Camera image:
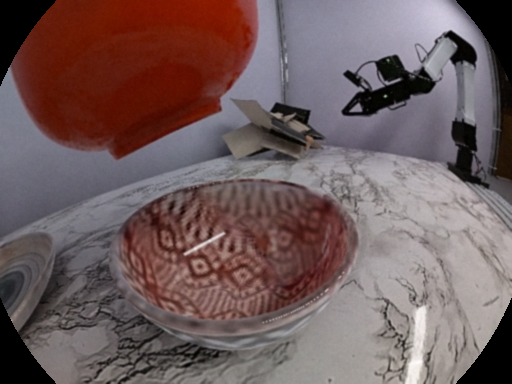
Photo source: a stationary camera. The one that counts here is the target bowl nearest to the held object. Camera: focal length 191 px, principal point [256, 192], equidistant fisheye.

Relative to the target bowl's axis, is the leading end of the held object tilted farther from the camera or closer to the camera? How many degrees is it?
Farther, 1°

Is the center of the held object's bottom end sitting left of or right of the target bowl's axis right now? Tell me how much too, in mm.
Left, 23 mm

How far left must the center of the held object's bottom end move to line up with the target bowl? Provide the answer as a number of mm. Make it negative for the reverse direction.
-23

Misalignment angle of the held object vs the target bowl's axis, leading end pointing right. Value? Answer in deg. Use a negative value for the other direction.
+16

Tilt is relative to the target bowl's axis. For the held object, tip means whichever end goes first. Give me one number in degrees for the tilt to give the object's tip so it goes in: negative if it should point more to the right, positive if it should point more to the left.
+16°
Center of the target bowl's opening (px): [229, 214]
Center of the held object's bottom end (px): [168, 134]
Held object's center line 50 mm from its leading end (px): [135, 42]
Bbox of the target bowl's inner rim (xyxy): [113, 179, 351, 317]
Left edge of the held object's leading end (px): [119, 159]
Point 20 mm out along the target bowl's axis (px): [224, 174]
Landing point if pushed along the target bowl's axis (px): [181, 215]
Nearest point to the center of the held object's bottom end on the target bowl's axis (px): [220, 127]
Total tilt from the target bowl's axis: 16°
